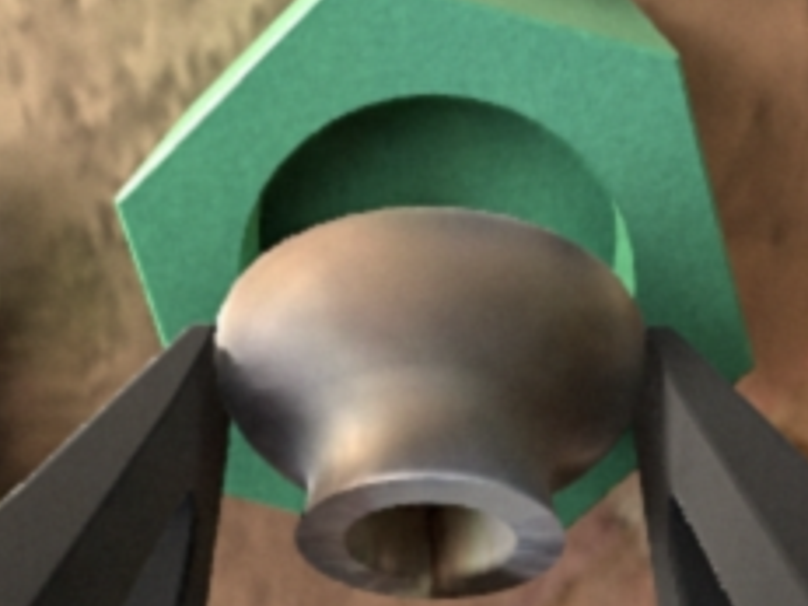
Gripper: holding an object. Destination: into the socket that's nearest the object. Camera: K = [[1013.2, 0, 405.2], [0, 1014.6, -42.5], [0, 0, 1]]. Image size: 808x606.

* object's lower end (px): (429, 331)
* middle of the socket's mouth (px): (434, 285)
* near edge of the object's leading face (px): (438, 195)
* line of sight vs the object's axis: 57.4°
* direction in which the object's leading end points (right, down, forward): [0.02, -0.60, 0.80]
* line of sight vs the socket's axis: 27.0°
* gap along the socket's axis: 10.9 mm
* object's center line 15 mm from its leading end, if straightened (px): (426, 420)
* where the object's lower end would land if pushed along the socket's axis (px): (431, 280)
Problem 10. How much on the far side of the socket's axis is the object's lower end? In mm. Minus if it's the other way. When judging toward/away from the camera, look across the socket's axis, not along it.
-0.6
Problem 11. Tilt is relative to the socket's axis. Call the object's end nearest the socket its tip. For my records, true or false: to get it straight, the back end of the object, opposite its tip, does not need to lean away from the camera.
True
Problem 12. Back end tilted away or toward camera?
away
